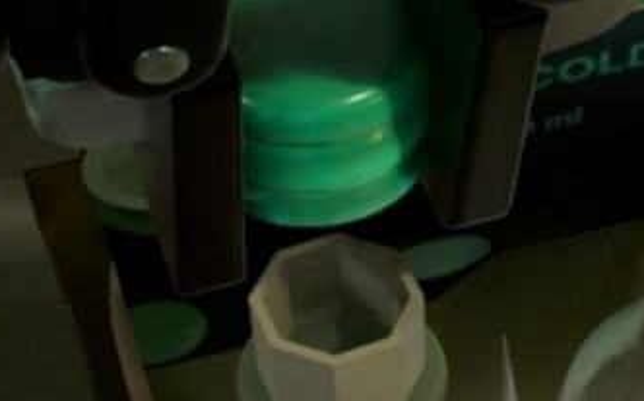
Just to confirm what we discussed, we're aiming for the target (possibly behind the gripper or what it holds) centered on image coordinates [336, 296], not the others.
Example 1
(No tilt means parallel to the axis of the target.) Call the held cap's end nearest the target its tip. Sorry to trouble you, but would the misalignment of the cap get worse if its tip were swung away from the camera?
No
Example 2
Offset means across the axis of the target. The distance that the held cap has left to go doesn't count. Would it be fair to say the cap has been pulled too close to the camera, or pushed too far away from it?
pushed
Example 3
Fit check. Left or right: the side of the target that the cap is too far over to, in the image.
Left
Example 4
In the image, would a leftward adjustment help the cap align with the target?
No
